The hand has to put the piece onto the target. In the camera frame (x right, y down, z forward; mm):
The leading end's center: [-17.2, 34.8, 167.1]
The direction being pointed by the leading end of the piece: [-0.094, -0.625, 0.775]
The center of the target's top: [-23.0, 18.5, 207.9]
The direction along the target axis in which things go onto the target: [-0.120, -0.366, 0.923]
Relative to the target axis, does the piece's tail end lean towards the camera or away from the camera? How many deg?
Away, 17°
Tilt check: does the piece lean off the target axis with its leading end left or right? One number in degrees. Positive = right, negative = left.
1
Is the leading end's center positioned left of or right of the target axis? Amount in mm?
0 mm
